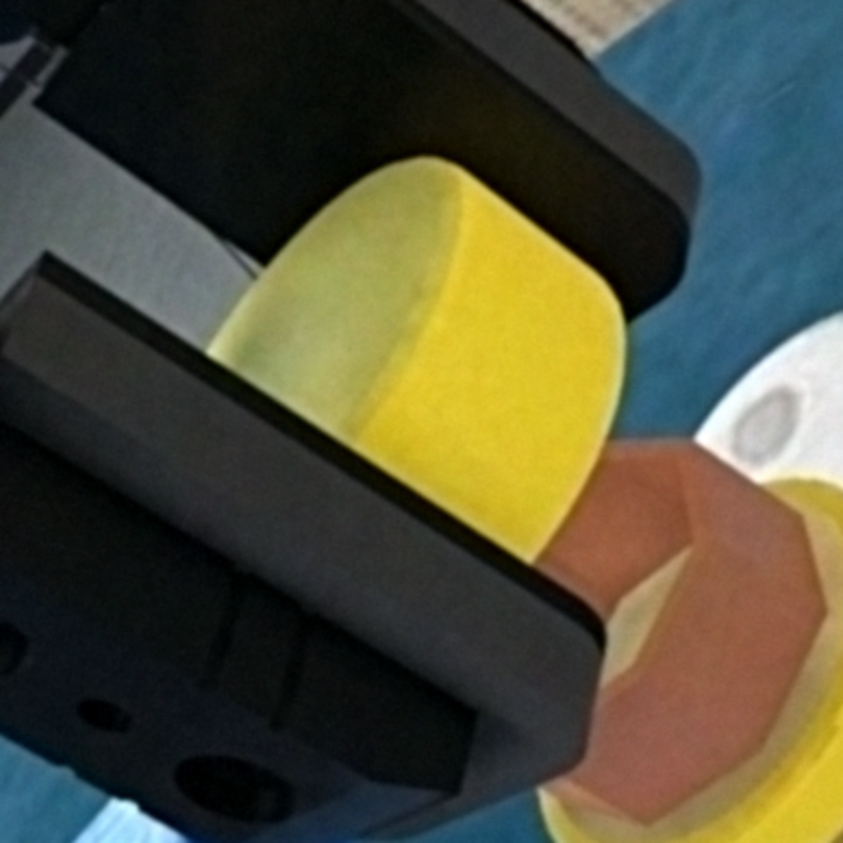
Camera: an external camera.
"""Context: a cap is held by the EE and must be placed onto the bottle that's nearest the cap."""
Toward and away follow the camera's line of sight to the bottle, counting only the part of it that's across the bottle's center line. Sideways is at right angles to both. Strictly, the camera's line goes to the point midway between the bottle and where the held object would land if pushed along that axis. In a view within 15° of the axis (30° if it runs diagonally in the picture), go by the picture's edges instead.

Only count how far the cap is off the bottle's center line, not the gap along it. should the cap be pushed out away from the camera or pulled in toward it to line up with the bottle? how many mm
pushed out away from the camera, 2 mm
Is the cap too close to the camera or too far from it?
Too close
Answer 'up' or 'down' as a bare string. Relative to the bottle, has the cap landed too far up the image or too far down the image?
up
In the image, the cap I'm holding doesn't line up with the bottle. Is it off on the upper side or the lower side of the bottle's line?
upper
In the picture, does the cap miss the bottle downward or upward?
It misses upward in the picture.
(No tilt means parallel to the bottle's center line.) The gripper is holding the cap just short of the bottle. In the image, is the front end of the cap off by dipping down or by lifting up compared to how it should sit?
down
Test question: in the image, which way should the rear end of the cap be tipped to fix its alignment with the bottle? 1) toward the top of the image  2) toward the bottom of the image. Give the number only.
2
